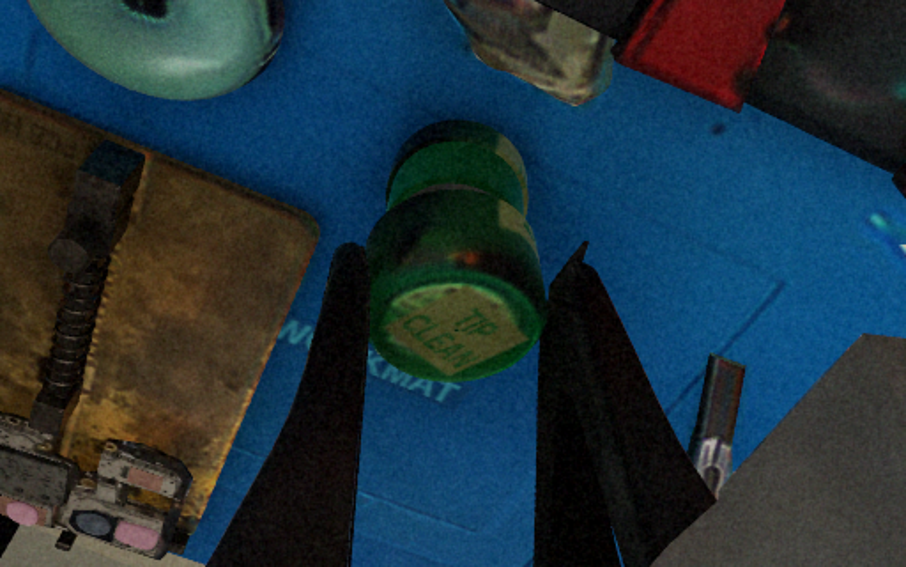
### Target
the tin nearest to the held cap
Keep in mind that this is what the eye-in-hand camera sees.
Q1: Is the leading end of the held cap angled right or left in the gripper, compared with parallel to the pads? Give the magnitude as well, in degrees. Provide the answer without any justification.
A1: 0°
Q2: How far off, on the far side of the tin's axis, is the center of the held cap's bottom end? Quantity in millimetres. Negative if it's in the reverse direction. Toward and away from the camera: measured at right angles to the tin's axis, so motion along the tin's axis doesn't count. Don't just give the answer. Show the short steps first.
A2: Leading end at (450, 257), tin at (452, 239)
Gap along the axis ≈ 8.8 mm
Pushed straight on, it lands at (453, 229)
Its miss has a component of 9.7 px closer to the camera
Scale that way ≈ 4.61 px/mm
Offset = 9.7 / 4.61 = 2.1 mm
Answer: -2.1
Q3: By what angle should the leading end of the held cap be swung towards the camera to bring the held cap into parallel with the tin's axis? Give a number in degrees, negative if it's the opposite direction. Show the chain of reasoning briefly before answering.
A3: If it were straight, the held cap would be seen about 34° from end-on
It's seen about 43° from end-on
Its back end leans 43 - 34 = 9° farther from the camera, so its leading end points closer to the camera
Answer: -9
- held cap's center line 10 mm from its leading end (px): (453, 298)
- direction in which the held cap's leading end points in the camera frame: [-0.05, -0.70, 0.71]
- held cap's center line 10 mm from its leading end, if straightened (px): (447, 291)
